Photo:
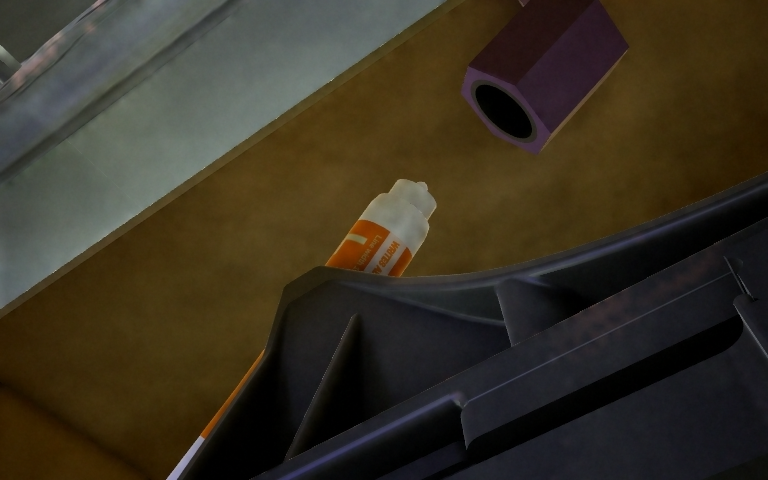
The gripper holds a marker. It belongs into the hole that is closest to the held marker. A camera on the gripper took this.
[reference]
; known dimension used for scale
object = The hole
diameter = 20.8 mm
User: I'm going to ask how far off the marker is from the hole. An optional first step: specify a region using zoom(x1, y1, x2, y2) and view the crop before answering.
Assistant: zoom(240, 0, 570, 330)
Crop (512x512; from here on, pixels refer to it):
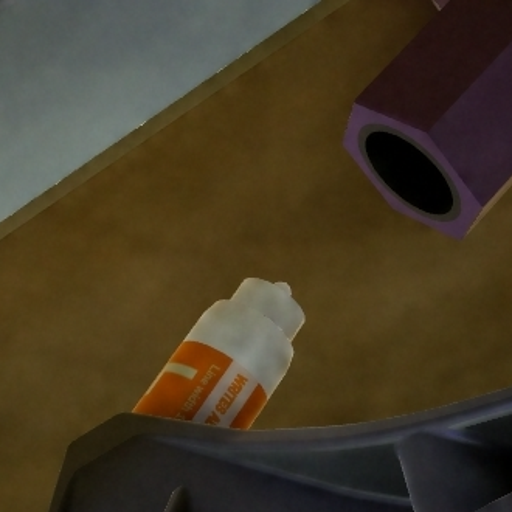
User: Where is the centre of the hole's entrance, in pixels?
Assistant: [408, 173]
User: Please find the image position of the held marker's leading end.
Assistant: [285, 284]
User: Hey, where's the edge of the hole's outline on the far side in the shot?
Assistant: [392, 190]
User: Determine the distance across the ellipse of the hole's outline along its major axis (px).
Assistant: 111 px
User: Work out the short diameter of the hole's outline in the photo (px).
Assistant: 48 px
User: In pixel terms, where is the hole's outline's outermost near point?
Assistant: [425, 155]
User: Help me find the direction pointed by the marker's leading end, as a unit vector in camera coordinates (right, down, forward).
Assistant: [0.54, -0.77, 0.33]
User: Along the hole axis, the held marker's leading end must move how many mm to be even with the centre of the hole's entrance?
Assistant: 35.1 mm
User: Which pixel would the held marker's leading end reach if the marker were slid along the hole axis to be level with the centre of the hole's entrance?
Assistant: [416, 144]
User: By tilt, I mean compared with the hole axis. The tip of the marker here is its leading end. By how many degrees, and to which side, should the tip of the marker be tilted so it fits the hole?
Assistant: 7° to the right
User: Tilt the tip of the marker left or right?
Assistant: Right
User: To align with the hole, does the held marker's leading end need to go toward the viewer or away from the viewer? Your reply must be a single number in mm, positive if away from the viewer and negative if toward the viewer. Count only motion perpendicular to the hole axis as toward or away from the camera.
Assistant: 10.9
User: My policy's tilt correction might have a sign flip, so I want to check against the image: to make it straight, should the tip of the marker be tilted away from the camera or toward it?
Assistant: The tip should be tilted toward the camera.
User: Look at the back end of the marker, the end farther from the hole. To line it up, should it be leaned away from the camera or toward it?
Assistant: Away
